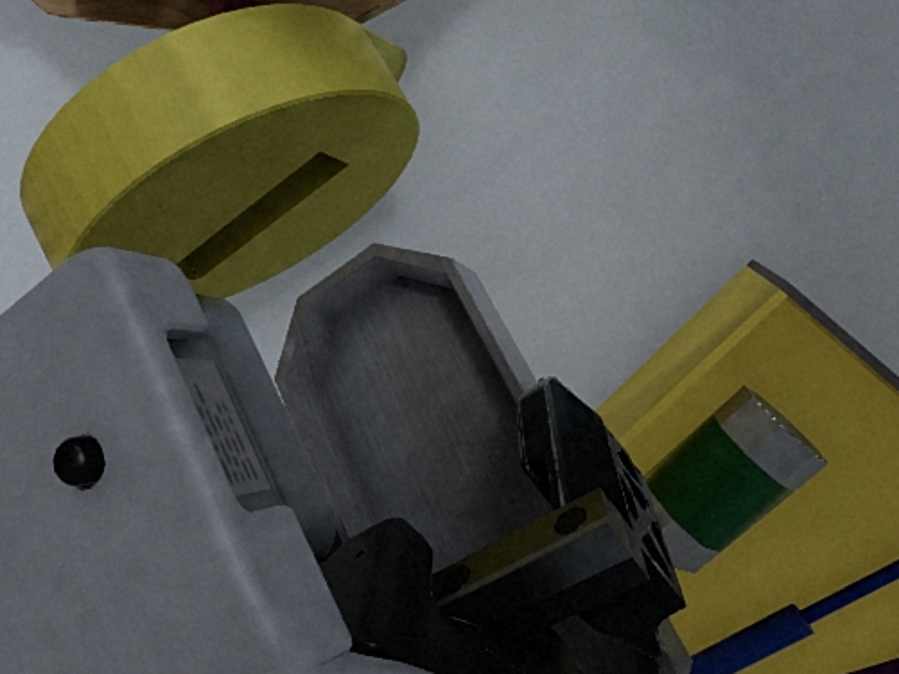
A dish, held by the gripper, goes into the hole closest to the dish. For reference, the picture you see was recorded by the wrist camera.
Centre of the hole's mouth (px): [254, 221]
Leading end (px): [350, 277]
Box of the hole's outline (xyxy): [159, 151, 349, 280]
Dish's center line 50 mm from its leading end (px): [423, 430]
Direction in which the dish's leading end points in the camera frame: [-0.40, -0.83, 0.38]
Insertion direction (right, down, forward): [-0.49, -0.85, 0.20]
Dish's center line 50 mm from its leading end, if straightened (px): [437, 429]
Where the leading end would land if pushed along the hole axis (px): [299, 189]

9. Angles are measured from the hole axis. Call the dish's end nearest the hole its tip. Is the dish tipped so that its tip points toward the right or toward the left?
Its tip points toward the right.

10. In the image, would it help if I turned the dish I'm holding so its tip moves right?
No

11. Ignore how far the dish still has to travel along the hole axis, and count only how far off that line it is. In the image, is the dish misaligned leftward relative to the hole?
No

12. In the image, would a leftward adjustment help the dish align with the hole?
Yes

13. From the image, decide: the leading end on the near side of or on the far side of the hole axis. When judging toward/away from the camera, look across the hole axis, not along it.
Near side

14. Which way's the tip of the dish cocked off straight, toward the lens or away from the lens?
Away

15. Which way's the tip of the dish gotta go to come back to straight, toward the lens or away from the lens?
Toward
